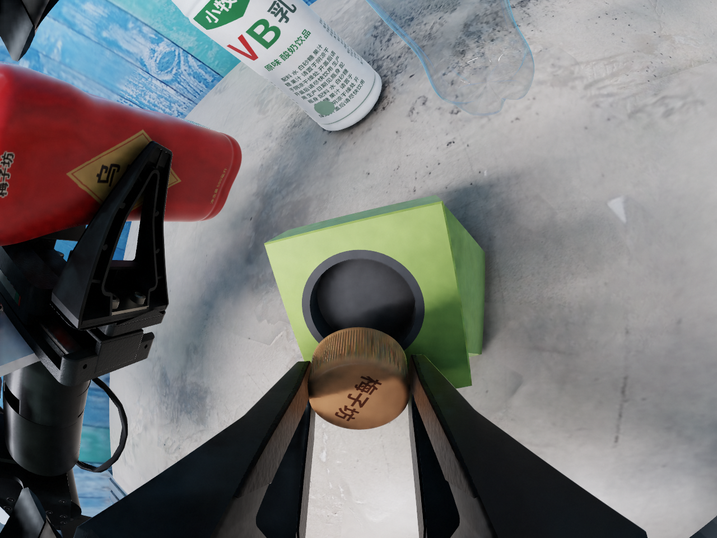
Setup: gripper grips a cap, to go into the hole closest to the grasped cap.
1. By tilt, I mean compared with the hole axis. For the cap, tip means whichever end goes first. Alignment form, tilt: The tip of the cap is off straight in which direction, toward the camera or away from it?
The tip is off straight by 4° toward the camera.
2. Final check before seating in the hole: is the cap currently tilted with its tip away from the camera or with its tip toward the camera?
It is tilted with its tip 4° toward the camera.
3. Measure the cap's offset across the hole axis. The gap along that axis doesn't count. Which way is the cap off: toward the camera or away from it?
Away from the camera, 17.1 mm.
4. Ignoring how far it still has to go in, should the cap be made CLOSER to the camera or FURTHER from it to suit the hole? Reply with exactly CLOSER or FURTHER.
CLOSER
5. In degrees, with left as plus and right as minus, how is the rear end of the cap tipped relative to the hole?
-8°
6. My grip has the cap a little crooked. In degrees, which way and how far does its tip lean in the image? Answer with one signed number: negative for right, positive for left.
8°
